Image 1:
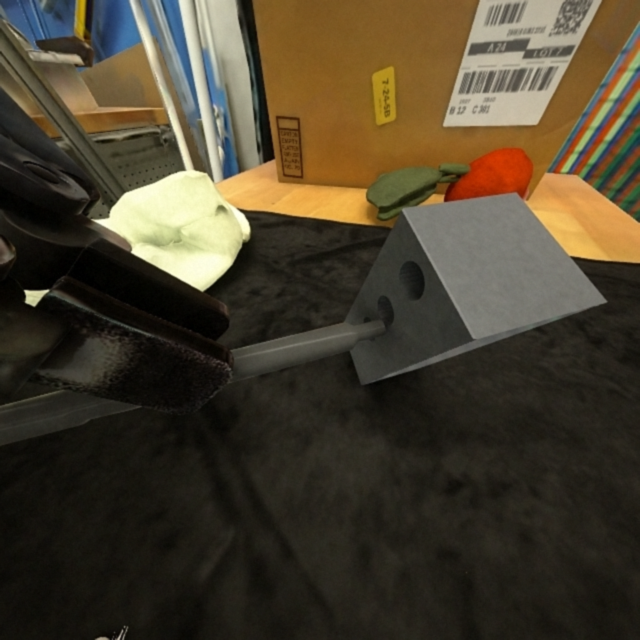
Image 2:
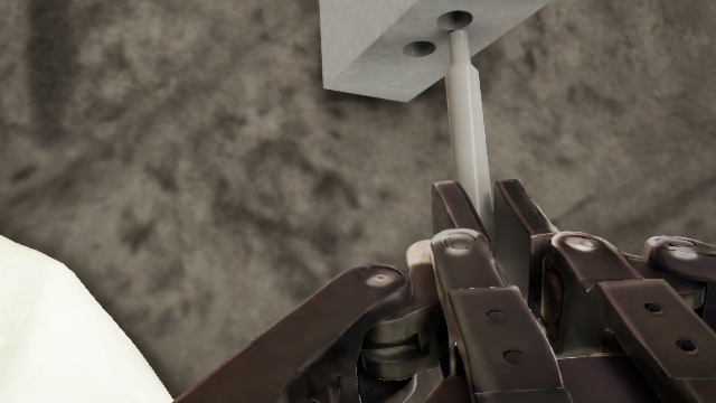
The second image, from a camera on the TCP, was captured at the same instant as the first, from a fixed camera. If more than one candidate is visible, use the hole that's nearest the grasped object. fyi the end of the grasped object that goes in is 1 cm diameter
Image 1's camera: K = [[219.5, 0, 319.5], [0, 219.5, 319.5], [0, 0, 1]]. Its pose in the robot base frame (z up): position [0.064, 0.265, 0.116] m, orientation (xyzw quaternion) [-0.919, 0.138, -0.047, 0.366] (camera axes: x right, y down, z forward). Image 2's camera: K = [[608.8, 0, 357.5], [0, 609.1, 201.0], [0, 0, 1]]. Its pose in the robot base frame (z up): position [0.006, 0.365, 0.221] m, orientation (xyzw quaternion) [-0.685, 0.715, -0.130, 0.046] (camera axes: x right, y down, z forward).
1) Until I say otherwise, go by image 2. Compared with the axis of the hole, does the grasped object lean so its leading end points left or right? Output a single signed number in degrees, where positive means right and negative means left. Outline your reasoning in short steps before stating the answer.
Leading end at (457, 34)
50 mm back along its center line: (472, 191)
If it were straight, that would be at (474, 190)
The difference has a component of 1.7 px left
At about 3.51 px/mm, that's 1.7 / 3.51 = 0.5 mm
Its rear end leans asin(0.5 / 50) = 1° that way, so its leading end points right
Answer: 1
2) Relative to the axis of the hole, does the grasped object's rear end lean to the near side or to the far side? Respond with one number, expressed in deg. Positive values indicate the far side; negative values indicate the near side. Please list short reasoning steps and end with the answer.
If it were straight, the grasped object would be seen about 62° from end-on
It's seen about 63° from end-on
Its rear end leans 63 - 62 = 1° to the far side, so its leading end points to the near side
Answer: 1
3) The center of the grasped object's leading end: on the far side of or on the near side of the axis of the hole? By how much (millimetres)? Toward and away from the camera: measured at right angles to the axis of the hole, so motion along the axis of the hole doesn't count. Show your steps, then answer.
Image 2: leading end at (457, 34), hole at (454, 20)
Image 1: leading end at (381, 327), hole at (385, 310)
Let g be the gap along the axis, d the offset away from image 2's camera, and s the offset to the right in image 2
s ≈ 0.6 mm
In image 2 it looks 4.4 mm out along the axis: 0.87 g + 0.49 d = 4.4
In image 1 it looks 5.6 mm across the axis (down is positive): 0.86 d + 0.51 s = 5.6
Solving: g = 1.6 mm, d = 6.2 mm
Answer: 6.2 mm to the far side
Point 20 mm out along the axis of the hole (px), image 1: (331, 323)
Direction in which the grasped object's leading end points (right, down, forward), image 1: [0.96, -0.23, 0.17]
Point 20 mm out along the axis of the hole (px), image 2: (460, 81)
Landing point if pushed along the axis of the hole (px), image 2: (457, 30)
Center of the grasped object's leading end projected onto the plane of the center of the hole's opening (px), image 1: (385, 326)
